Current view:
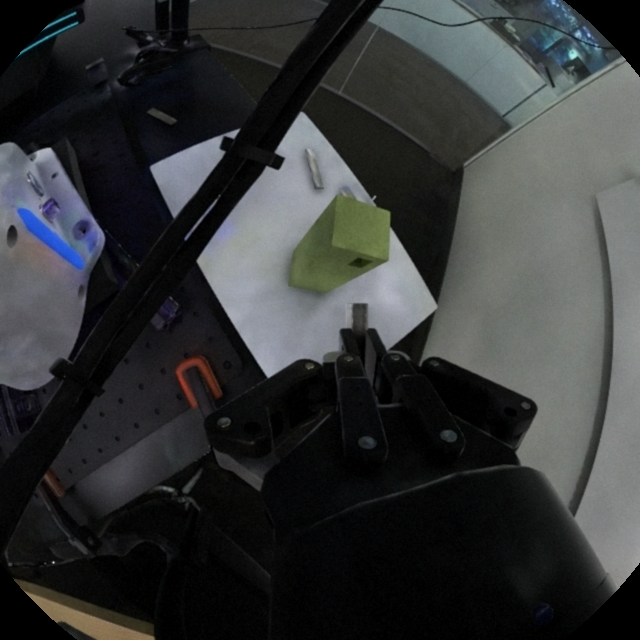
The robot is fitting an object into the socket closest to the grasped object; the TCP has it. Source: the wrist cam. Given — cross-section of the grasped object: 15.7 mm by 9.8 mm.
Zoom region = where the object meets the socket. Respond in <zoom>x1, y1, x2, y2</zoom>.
<zoom>300, 230, 410, 340</zoom>
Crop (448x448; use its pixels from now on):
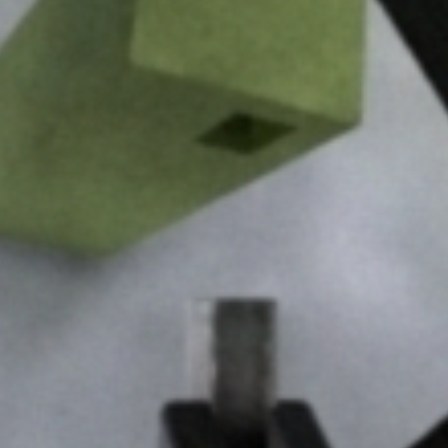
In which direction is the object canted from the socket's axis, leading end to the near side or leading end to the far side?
near side
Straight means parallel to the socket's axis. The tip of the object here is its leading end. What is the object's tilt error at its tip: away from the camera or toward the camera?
The tip is off by 10° toward the camera.
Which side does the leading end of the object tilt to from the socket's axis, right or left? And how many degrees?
5° left
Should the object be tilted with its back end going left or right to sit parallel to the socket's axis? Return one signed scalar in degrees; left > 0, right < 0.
5
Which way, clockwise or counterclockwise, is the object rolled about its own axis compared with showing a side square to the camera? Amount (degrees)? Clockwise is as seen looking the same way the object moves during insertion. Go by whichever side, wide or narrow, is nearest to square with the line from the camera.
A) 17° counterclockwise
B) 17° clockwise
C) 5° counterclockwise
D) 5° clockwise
B
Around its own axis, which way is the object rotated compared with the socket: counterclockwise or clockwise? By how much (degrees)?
9° counterclockwise
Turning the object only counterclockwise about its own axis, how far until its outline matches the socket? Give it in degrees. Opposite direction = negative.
-9
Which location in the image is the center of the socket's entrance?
[243, 134]
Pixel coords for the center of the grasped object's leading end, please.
[230, 297]
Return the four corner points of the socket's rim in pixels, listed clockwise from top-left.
[191, 141], [237, 111], [299, 127], [249, 156]
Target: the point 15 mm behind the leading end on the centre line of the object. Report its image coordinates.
[230, 396]
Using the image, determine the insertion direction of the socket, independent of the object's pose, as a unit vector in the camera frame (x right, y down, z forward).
[0.11, -0.98, 0.15]
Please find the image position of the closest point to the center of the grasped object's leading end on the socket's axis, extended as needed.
[230, 297]
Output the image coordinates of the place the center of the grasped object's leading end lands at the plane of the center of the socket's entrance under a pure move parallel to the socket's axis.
[243, 134]
